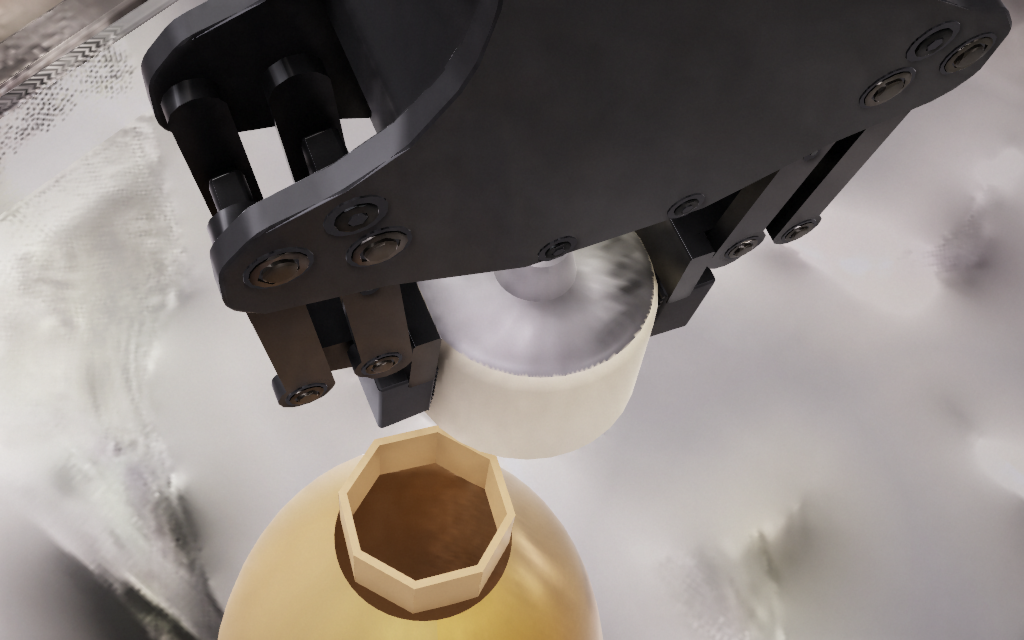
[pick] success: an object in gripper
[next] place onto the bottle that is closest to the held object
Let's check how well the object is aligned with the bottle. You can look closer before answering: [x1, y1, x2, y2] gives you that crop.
[300, 60, 870, 630]
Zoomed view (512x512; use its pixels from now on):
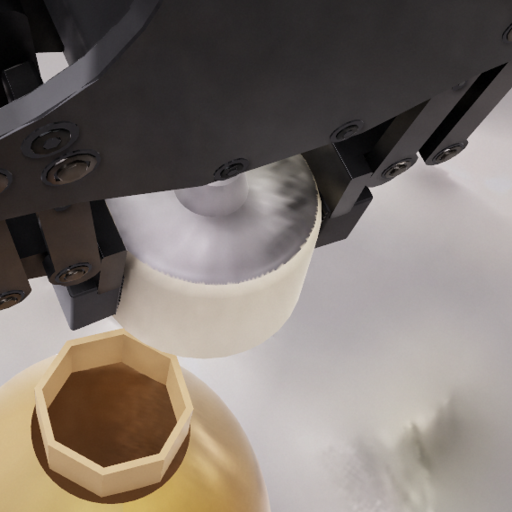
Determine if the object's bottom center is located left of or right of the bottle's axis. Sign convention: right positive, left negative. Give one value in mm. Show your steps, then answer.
Bottom at (198,269), bottle at (114,398)
Gap along the axis ≈ 32.1 mm
Pushed straight on, it lands at (183,349)
Its miss has a component of 61.6 px right
Scale that way ≈ 4.99 px/mm
Offset = 61.6 / 4.99 = 12.3 mm
Answer: 12.3
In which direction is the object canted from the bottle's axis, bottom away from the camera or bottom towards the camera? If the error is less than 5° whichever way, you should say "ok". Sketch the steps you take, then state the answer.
If it were straight, the object would be seen about 31° from end-on
It's seen about 32° from end-on
Its top leans 32 - 31 = 1° away from the camera, so its bottom points towards the camera
Answer: ok
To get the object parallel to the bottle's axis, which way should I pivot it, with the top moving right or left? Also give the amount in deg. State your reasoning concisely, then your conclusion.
Bottom at (198,269)
20 mm back along its center line: (209,204)
If it were straight, that would be at (210,206)
The difference has a component of 1.5 px left
At about 6.15 px/mm, that's 1.5 / 6.15 = 0.2 mm
Its top leans asin(0.2 / 20) = 1° that way, so its bottom points right
Answer: 1° right
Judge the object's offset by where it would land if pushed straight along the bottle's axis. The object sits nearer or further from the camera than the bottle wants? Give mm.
Further, 12.7 mm.
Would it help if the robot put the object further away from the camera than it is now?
No
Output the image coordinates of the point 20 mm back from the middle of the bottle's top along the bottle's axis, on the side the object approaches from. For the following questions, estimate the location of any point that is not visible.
(117,353)
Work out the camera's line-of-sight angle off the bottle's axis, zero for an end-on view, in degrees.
24
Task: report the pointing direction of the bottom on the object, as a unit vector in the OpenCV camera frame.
[-0.08, 0.55, 0.83]
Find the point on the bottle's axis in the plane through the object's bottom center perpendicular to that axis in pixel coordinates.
(119,322)
